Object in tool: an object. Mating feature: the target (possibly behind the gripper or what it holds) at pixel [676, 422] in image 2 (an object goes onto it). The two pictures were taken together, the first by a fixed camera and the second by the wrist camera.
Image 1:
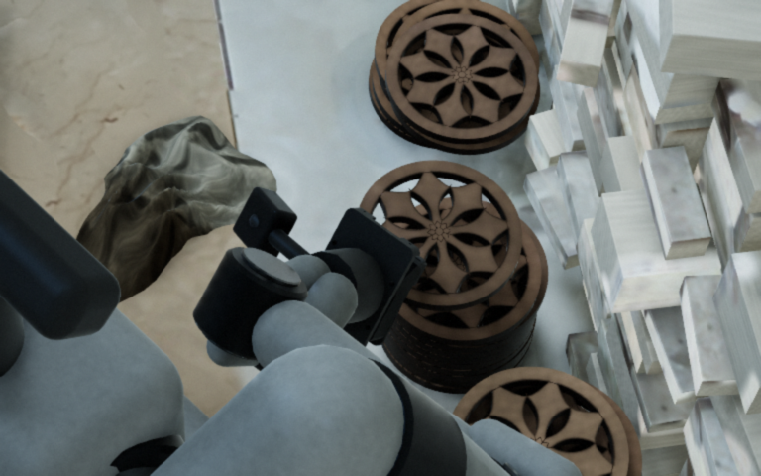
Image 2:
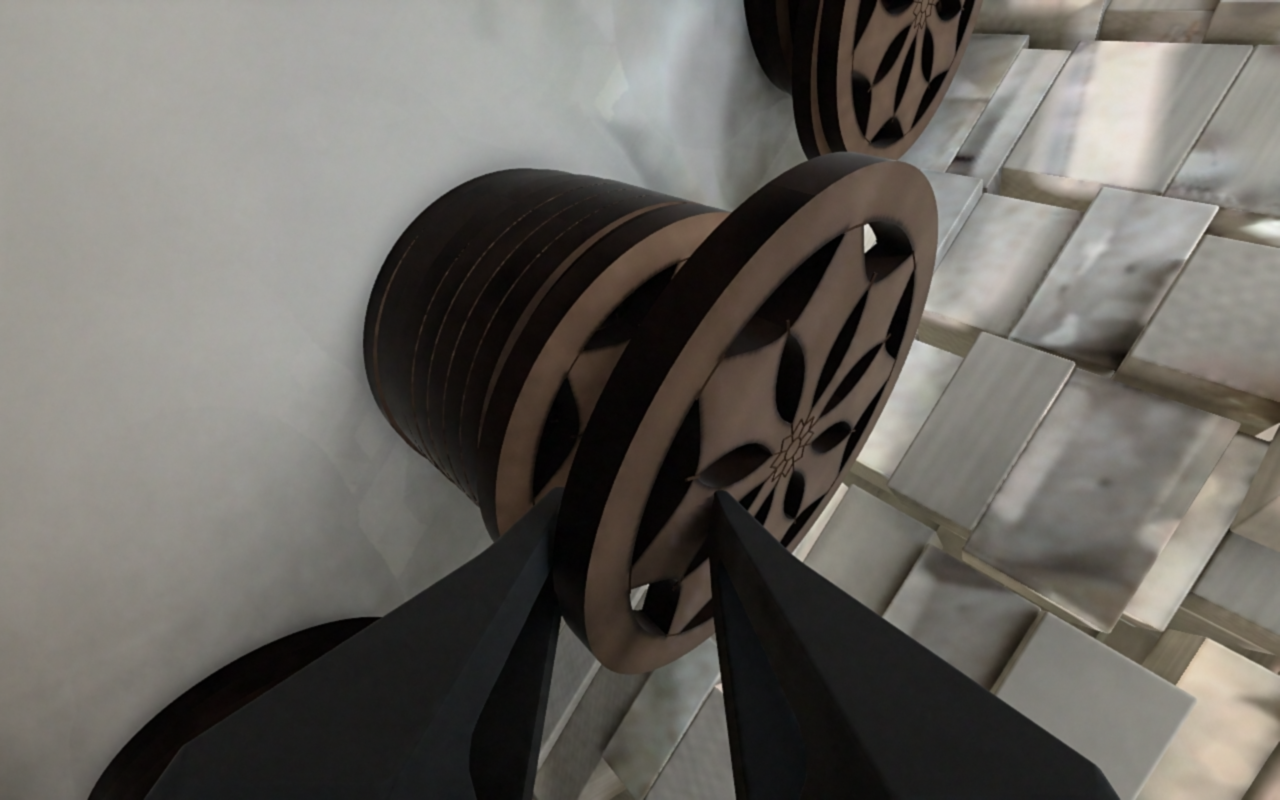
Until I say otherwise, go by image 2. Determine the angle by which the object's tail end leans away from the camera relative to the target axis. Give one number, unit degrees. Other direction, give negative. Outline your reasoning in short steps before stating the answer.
If it were straight, the object would be seen about 67° from end-on
It's seen about 69° from end-on
Its tail end leans 69 - 67 = 2° farther from the camera, so its leading end points closer to the camera
=> +2
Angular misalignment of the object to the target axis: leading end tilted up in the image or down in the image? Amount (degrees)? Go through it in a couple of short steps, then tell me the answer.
Leading end at [761, 430]
10 mm back along its center line: [793, 449]
If it were straight, that would be at [793, 448]
The difference has a component of 0.6 px down in the image
At about 3.94 px/mm, that's 0.6 / 3.94 = 0.2 mm
Its tail end leans asin(0.2 / 10) = 1° that way, so its leading end points up in the image
=> 1° up
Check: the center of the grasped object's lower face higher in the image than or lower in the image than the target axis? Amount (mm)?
10.8 mm higher
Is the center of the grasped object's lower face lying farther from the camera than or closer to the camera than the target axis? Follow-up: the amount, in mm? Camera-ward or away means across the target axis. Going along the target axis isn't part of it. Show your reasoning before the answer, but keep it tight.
Image 2: leading end at [761, 430], target at [676, 422]
Image 1: leading end at [437, 237], target at [459, 267]
Let g be the gap along the axis, d the offset away from image 2's camera, and s the offset downward in image 2
s ≈ -10.8 mm
In image 2 it looks 20.3 mm out along the axis: 0.86 g + 0.51 d + 0.02 s = 20.3
In image 1 it looks -22.3 mm across the axis (right is positive): 0.93 d + 0.37 s = -22.3
Solving: g = 35.5 mm, d = -19.7 mm
=> 19.7 mm closer
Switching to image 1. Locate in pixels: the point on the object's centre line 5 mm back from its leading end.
[438, 234]
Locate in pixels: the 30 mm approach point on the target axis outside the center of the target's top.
[463, 249]
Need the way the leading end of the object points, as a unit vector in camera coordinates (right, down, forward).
[-0.09, 0.50, 0.86]
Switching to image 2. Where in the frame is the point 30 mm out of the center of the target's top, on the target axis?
[748, 467]
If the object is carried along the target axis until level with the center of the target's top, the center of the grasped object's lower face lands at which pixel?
[665, 375]
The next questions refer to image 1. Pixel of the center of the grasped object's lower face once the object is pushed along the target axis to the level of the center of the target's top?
[433, 259]
